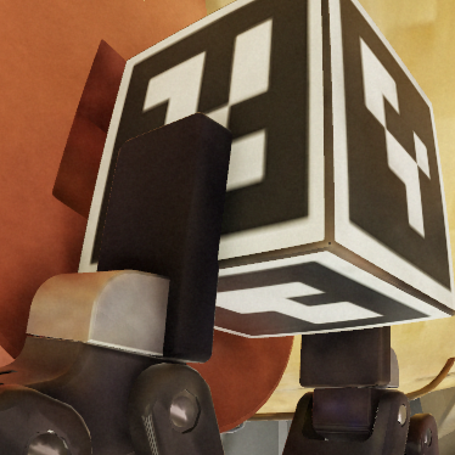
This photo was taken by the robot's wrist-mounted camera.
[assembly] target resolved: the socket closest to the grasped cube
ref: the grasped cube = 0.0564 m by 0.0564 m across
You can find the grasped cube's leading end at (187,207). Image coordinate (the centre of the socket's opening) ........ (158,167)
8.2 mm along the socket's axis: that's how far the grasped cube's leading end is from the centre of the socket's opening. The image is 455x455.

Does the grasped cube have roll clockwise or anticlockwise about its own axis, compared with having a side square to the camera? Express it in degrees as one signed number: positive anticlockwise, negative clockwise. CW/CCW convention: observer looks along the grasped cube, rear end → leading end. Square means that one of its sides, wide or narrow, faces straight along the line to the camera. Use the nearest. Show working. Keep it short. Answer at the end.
Across its leading end, its midline runs from (175,318) to (200,114)
Square to the camera, that would run from (218,314) to (160,99)
So it's rolled about 32° clockwise
Answer: -32
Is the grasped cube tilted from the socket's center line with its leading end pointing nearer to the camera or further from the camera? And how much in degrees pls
11 deg further
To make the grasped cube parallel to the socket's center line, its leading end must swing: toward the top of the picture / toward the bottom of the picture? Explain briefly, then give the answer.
Leading end at (187,207)
50 mm back along its center line: (371,156)
If it were straight, that would be at (367,115)
The difference has a component of 34.2 px toward the bottom of the picture
At about 4.84 px/mm, that's 34.2 / 4.84 = 7.1 mm
Its rear end leans asin(7.1 / 50) = 8° that way, so its leading end points toward the top of the picture
Answer: down
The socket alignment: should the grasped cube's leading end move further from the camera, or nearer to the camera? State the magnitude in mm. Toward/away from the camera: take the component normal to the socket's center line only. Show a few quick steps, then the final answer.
Leading end at (187,207), socket at (158,167)
Gap along the axis ≈ 8.2 mm
Pushed straight in, it lands at (164,219)
Its miss has a component of 20.0 px nearer to the camera
Scale that way ≈ 2.12 px/mm
Offset = 20.0 / 2.12 = 9.4 mm
Answer: 9.4 mm further
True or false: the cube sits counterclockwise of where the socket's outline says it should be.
True.
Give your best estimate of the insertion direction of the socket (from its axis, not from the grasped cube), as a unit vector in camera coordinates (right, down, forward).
[-0.83, 0.45, 0.33]
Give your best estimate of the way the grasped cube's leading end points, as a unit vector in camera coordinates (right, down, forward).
[-0.82, 0.28, 0.50]
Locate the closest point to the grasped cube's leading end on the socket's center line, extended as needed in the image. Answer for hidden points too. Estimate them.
(180,154)
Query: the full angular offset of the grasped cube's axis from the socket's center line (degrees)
14
